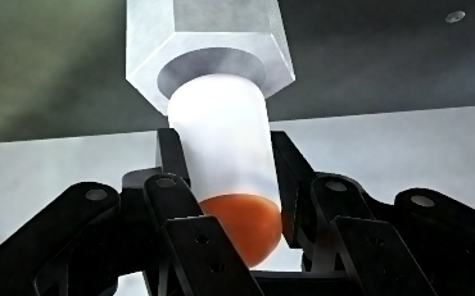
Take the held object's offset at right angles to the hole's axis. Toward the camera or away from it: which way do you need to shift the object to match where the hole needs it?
Toward
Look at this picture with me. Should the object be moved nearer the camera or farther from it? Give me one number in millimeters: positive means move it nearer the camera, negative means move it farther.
+5.0 mm
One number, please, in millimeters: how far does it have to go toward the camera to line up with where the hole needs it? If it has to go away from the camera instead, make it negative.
+5.0 mm
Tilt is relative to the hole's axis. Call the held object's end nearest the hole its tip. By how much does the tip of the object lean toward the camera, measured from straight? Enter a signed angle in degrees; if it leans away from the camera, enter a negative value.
-8°
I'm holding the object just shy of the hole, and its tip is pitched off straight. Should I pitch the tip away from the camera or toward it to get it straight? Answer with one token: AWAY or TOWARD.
TOWARD
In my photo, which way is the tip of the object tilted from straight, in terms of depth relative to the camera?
Away from the camera
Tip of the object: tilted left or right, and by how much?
Left by 2°
